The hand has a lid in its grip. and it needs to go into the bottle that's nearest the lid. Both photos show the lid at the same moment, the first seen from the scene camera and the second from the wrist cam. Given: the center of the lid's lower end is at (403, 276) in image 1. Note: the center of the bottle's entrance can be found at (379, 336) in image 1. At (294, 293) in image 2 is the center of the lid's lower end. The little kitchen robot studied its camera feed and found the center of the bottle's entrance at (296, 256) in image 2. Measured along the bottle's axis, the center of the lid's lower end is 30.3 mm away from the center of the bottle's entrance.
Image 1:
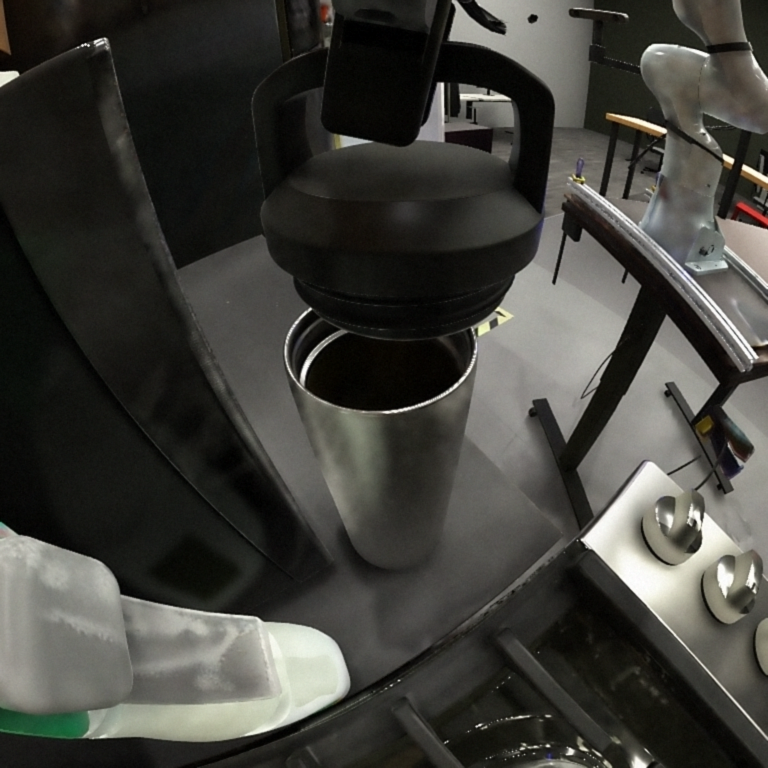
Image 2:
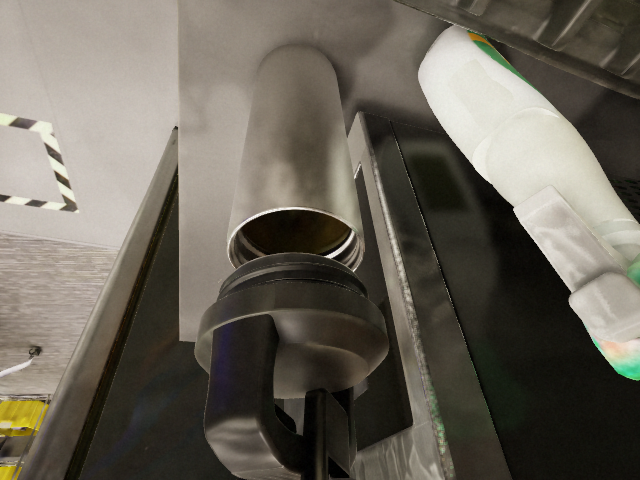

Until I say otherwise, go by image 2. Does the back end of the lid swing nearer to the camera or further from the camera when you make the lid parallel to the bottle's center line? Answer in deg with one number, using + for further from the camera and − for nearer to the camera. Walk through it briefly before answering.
If it were straight, the lid would be seen about 59° from end-on
It's seen about 58° from end-on
Its back end leans 59 - 58 = 1° nearer to the camera, so its leading end points further from the camera
Final answer: 1
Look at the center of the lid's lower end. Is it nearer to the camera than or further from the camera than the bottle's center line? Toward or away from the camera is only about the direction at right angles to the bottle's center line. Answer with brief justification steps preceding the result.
Image 2: leading end at (294, 293), bottle at (296, 256)
Image 1: leading end at (403, 276), bottle at (379, 336)
Let g be the gap along the axis, d the offset away from image 2's camera, and s the offset to the right in image 2
s ≈ -0.9 mm
In image 2 it looks 17.0 mm out along the axis: 0.79 g + 0.61 d = 17.0
In image 1 it looks 8.8 mm across the axis (right is positive): -0.7 d - 0.71 s = 8.8
Solving: g = 30.5 mm, d = -11.7 mm
Final answer: Nearer
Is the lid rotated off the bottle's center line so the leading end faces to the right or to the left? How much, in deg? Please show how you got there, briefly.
Leading end at (294, 293)
50 mm back along its center line: (293, 415)
If it were straight, that would be at (293, 416)
The difference has a component of 0.7 px to the right
At about 2.84 px/mm, that's 0.7 / 2.84 = 0.2 mm
Its back end leans asin(0.2 / 50) = 0° that way
Final answer: 0°
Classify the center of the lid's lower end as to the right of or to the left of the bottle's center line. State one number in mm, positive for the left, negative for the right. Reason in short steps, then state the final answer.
Leading end at (294, 293), bottle at (296, 256)
Gap along the axis ≈ 30.3 mm
Pushed straight in, it lands at (294, 242)
Its miss has a component of 1.7 px to the left
Scale that way ≈ 1.9 px/mm
Offset = 1.7 / 1.9 = 0.9 mm
Final answer: 0.9
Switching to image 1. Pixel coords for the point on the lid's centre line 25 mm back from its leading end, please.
(402, 201)
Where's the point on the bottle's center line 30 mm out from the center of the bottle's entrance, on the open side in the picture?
(374, 267)
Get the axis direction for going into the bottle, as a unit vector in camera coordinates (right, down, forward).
[0.05, 0.67, 0.74]
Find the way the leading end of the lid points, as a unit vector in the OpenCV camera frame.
[0.04, 0.65, 0.76]
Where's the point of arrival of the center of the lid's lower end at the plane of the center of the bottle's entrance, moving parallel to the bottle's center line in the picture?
(405, 348)
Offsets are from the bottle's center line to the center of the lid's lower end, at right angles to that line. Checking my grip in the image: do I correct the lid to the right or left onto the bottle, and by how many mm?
Left, 9.1 mm
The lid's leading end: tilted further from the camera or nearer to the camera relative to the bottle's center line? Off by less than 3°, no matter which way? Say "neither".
neither
